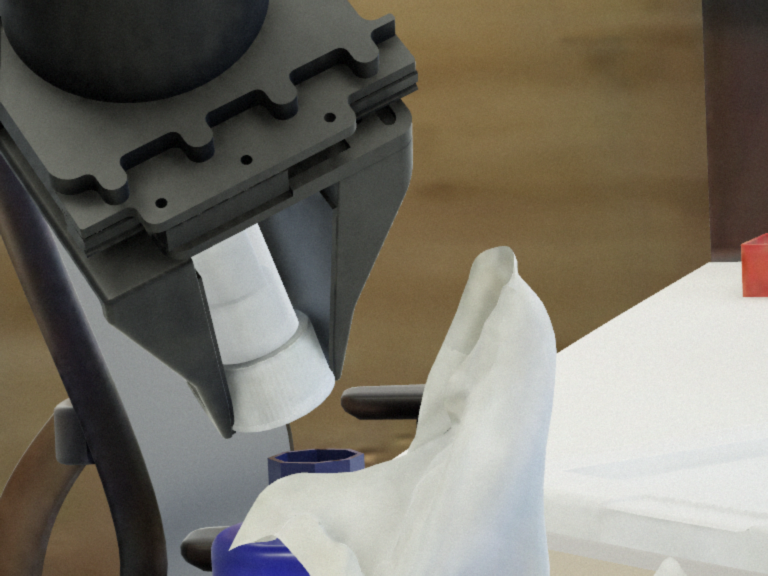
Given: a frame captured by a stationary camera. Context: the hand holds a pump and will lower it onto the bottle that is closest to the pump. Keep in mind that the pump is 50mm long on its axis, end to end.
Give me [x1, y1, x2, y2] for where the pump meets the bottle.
[60, 130, 460, 530]
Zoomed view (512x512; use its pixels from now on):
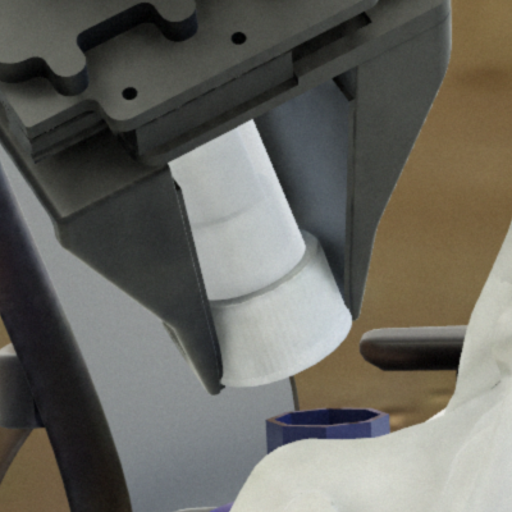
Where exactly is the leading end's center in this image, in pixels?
(280, 344)
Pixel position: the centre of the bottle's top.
(327, 416)
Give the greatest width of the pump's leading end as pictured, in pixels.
153 px
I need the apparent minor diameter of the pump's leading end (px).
65 px
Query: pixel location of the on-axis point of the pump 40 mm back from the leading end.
(201, 156)
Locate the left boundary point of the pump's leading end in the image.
(208, 369)
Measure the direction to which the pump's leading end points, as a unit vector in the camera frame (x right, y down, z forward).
[0.33, 0.85, 0.41]
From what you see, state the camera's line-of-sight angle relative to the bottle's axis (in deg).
81 degrees
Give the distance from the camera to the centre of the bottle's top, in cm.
66.1 cm
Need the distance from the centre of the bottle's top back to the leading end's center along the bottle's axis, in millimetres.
12.7 mm
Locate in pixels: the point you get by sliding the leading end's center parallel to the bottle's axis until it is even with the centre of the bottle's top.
(284, 413)
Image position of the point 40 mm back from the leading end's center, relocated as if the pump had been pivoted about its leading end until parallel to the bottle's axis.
(269, 125)
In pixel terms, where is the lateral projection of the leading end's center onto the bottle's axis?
(323, 347)
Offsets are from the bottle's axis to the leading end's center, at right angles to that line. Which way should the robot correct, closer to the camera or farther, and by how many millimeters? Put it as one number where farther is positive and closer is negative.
-6.3 mm
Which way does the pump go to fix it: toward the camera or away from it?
Toward the camera, 6.3 mm.
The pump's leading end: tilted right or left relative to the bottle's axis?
Right
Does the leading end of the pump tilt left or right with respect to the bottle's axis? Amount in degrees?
Right, 18 degrees
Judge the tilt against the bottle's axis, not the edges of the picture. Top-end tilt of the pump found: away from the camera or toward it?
The top end is tilted 19° toward the camera.
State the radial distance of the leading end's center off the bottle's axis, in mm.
10.0 mm
